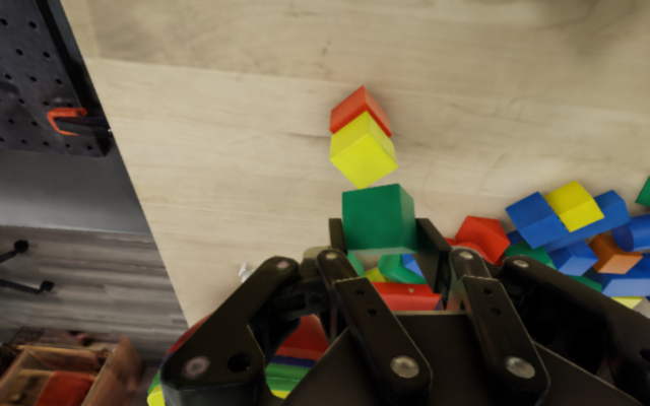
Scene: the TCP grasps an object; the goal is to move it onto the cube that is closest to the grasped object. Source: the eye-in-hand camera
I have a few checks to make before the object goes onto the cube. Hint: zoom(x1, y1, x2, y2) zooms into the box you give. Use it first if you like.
zoom(260, 110, 450, 300)
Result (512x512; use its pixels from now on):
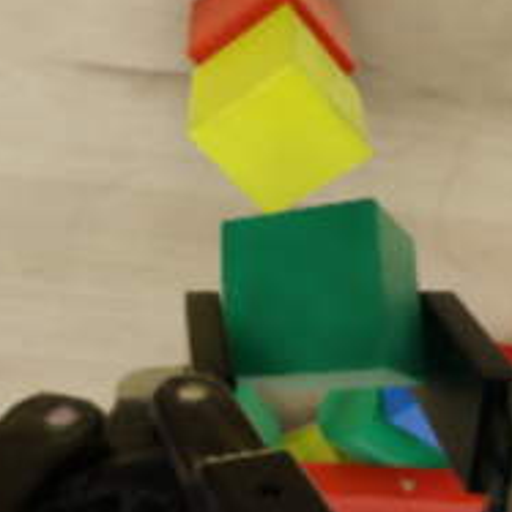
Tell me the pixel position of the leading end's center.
(320, 229)
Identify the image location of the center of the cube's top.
(280, 146)
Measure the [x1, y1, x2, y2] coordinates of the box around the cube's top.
[185, 60, 375, 220]
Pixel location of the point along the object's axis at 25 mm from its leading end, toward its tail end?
(327, 359)
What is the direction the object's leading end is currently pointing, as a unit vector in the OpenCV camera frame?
[-0.01, -0.97, 0.26]
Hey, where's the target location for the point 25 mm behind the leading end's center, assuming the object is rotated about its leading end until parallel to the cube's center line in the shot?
(332, 322)
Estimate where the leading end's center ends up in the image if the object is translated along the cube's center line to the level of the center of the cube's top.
(309, 144)
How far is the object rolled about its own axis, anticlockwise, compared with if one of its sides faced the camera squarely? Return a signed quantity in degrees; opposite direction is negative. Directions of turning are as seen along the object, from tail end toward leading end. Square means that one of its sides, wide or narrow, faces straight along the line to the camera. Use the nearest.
17.9
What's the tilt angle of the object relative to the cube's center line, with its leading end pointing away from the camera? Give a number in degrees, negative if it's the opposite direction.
-34.3
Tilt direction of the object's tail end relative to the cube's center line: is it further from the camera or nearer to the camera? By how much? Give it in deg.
Further, 34.3 degrees
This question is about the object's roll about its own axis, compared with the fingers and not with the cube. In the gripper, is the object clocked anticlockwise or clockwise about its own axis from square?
Anticlockwise
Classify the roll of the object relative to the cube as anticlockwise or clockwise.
Clockwise
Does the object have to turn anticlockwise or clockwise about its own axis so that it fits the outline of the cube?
Anticlockwise
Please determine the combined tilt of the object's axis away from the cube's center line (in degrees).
34.4 degrees
